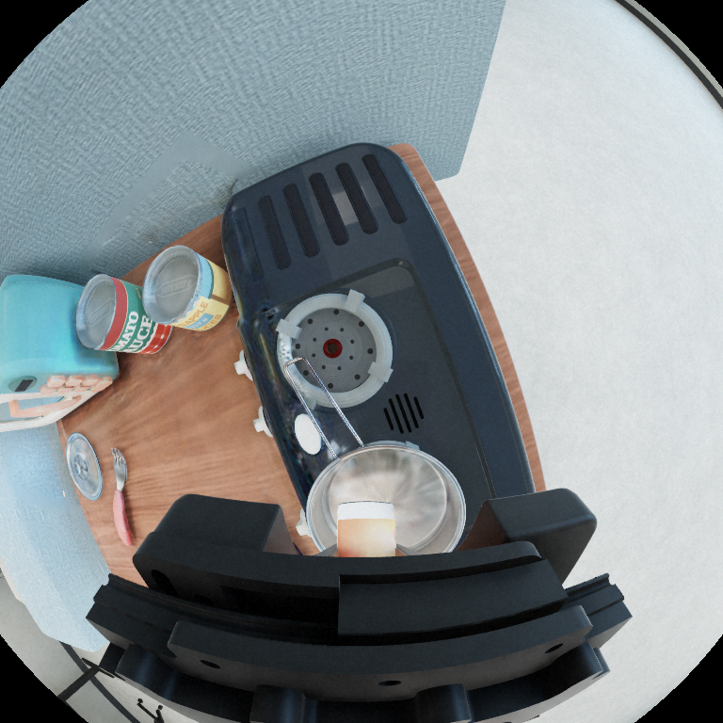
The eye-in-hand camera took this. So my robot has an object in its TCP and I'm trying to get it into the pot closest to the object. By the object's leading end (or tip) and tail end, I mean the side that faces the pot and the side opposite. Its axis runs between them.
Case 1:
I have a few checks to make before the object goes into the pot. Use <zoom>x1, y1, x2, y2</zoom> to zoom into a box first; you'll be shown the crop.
<zoom>210, 360, 500, 650</zoom>
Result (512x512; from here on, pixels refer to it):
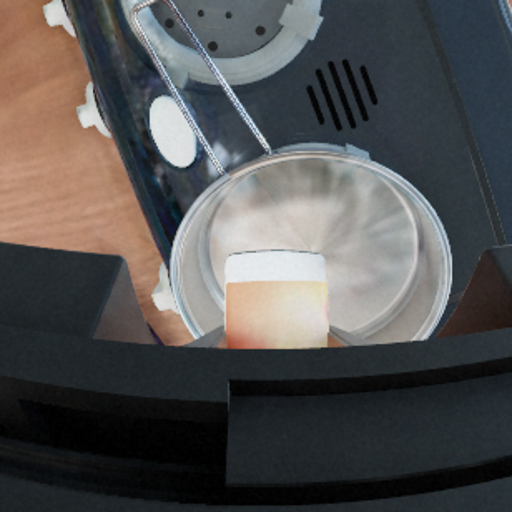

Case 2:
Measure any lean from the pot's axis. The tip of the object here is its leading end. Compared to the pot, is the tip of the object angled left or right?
Left.

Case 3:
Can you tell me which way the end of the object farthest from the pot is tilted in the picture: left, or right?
Right

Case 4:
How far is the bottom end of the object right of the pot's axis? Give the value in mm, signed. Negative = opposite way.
-10.4

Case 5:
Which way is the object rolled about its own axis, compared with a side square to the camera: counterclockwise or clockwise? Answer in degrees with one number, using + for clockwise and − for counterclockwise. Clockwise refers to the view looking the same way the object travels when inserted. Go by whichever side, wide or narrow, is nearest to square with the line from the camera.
+2

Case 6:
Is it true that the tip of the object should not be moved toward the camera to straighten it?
Yes

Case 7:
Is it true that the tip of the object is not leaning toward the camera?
No

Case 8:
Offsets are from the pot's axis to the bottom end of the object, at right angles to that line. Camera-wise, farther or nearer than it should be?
Farther
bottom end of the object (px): [274, 322]
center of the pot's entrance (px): [311, 286]
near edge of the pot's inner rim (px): [326, 159]
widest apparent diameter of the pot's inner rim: 265 px
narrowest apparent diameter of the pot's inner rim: 226 px
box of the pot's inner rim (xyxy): [179, 160, 442, 388]
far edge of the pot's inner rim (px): [296, 388]
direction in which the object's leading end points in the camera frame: [-0.02, -0.16, 0.99]
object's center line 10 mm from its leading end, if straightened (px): [270, 339]
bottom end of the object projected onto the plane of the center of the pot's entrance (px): [280, 287]
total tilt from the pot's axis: 13 degrees
